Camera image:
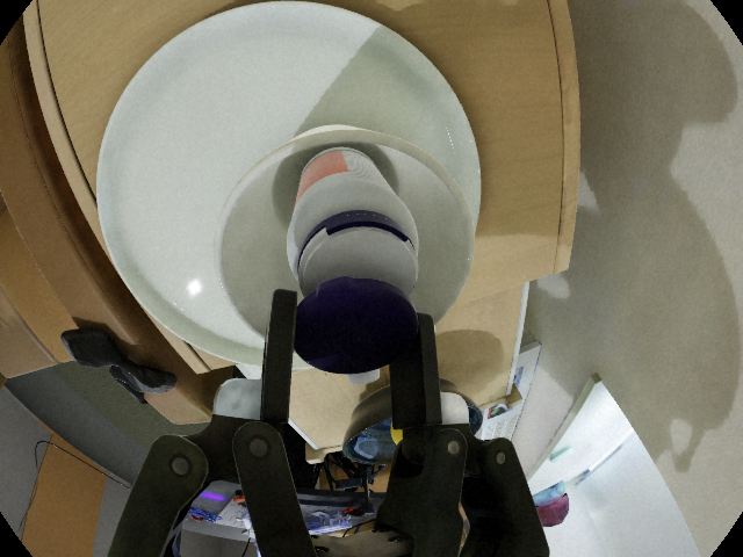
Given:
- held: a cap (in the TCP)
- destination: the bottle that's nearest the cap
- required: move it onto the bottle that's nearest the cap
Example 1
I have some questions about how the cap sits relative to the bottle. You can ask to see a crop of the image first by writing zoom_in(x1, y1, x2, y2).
zoom_in(230, 150, 470, 390)
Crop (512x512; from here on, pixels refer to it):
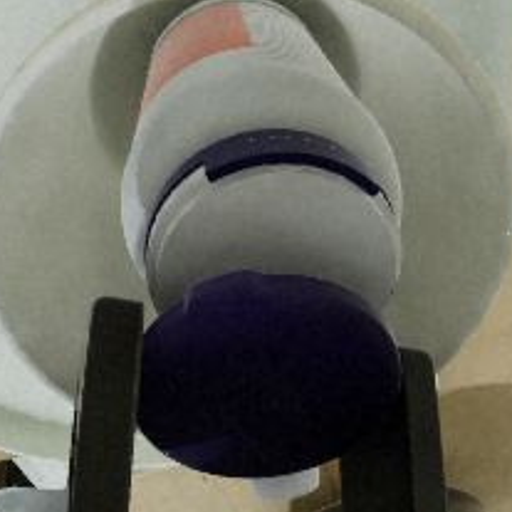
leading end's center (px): (263, 376)
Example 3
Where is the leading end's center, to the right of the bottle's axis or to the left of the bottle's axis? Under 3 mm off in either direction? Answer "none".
left
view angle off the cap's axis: 47°
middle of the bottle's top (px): (278, 283)
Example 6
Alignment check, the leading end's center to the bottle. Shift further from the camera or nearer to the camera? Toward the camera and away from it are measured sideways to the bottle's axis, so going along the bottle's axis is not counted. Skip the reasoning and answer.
nearer
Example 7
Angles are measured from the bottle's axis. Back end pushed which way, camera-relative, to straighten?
Toward the camera.
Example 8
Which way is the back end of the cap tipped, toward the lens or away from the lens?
Away from the lens
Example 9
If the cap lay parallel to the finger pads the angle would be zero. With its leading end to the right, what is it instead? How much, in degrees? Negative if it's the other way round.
0
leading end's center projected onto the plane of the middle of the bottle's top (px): (258, 340)
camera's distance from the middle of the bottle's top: 9.2 cm
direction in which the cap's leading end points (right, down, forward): [-0.16, -0.61, 0.78]
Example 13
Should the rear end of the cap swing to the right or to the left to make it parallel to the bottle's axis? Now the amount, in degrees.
0°
